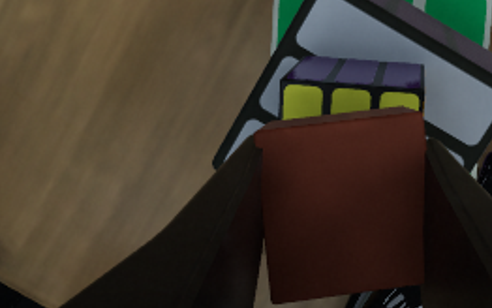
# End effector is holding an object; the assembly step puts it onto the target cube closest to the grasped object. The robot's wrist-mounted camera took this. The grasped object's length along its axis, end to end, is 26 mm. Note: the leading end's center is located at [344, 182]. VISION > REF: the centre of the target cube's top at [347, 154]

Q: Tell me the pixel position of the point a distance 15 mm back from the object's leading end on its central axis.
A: [346, 195]
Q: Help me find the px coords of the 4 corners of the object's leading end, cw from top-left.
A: [267, 121], [404, 105], [420, 242], [282, 261]
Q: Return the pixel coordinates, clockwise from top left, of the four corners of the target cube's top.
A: [279, 78], [425, 89], [415, 229], [273, 217]
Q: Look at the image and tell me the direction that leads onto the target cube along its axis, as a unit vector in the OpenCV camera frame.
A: [0.05, -0.15, 0.99]
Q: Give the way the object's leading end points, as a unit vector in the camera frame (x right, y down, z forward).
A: [-0.08, 0.06, 1.00]
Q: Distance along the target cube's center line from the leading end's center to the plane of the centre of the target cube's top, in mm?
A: 9 mm
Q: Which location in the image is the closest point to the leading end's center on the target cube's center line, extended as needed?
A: [342, 170]
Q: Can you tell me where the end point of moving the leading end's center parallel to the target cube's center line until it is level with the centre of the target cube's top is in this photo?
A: [349, 166]
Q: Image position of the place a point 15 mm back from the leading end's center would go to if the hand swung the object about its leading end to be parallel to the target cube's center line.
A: [334, 214]
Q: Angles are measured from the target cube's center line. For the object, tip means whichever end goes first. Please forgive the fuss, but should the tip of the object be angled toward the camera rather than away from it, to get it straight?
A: Yes
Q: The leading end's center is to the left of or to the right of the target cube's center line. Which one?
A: Right
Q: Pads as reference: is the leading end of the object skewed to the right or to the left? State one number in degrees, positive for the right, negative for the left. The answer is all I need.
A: 0
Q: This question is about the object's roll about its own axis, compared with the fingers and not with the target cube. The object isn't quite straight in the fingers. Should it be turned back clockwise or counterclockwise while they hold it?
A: It should be turned back clockwise, 8 degrees.
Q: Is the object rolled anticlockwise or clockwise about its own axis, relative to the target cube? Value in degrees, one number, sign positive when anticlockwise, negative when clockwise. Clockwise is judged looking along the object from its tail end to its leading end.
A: 10
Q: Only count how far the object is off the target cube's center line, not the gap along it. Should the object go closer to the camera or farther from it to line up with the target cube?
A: Closer
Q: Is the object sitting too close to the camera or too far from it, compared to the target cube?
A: Too far
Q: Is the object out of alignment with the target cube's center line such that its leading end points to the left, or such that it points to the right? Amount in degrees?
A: Left, 4°
